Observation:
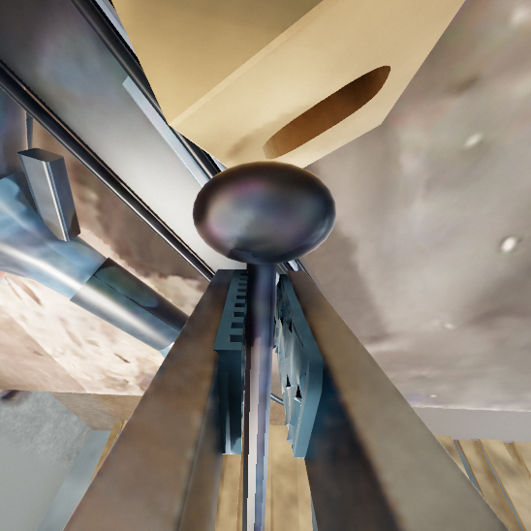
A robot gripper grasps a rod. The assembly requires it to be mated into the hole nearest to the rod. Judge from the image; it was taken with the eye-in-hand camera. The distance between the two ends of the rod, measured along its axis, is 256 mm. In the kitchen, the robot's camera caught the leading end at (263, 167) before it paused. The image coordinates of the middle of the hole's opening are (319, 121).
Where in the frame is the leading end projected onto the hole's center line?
(329, 152)

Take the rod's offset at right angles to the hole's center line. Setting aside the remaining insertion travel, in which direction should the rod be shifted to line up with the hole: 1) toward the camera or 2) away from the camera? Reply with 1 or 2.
2

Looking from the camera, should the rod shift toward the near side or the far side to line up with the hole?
Far side

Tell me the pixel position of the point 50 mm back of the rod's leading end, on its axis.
(258, 340)

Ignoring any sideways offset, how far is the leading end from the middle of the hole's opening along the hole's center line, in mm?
9.8 mm

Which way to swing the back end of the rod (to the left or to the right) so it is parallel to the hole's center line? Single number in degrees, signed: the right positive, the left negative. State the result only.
24.2

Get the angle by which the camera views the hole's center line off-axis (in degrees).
72.7°

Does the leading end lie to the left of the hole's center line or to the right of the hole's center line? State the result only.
left

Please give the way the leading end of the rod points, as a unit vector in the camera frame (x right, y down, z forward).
[0.02, -0.97, -0.24]

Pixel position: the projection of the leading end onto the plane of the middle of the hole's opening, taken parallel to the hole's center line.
(248, 129)
